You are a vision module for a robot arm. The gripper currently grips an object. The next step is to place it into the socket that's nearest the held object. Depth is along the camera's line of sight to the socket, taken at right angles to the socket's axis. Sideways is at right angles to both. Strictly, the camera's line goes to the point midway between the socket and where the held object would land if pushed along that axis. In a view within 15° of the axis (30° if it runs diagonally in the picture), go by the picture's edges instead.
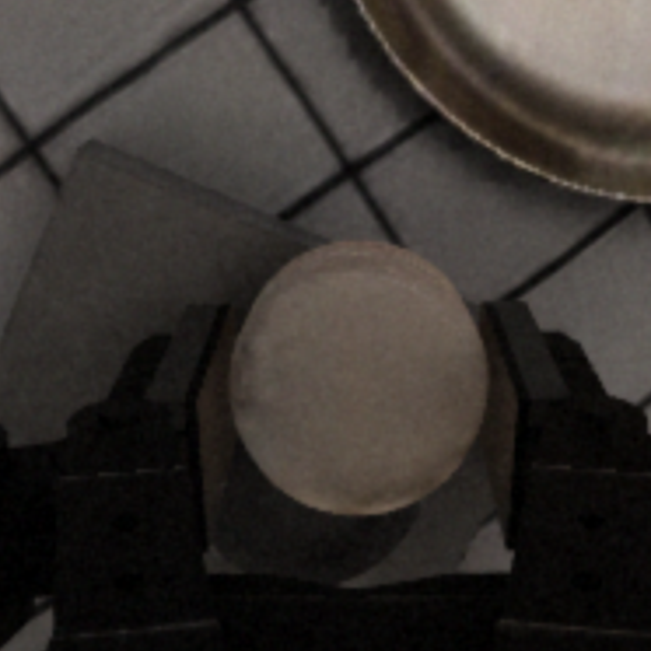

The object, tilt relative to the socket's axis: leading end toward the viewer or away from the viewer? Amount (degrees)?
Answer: 4 degrees away
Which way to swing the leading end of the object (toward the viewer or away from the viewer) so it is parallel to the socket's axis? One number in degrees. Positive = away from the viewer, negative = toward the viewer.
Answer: -4
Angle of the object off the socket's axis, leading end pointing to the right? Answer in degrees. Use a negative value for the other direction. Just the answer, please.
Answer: 8
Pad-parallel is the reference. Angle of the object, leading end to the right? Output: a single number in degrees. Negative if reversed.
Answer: 0
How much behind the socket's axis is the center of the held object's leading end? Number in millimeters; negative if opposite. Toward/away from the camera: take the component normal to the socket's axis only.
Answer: -20.1
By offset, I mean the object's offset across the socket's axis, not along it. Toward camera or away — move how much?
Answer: 20.1 mm away from the camera.
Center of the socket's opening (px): (311, 480)
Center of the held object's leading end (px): (358, 360)
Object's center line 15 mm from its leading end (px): (358, 387)
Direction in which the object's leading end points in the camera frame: [0.06, -0.12, 0.99]
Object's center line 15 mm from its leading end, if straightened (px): (374, 389)
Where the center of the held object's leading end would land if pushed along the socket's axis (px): (350, 347)
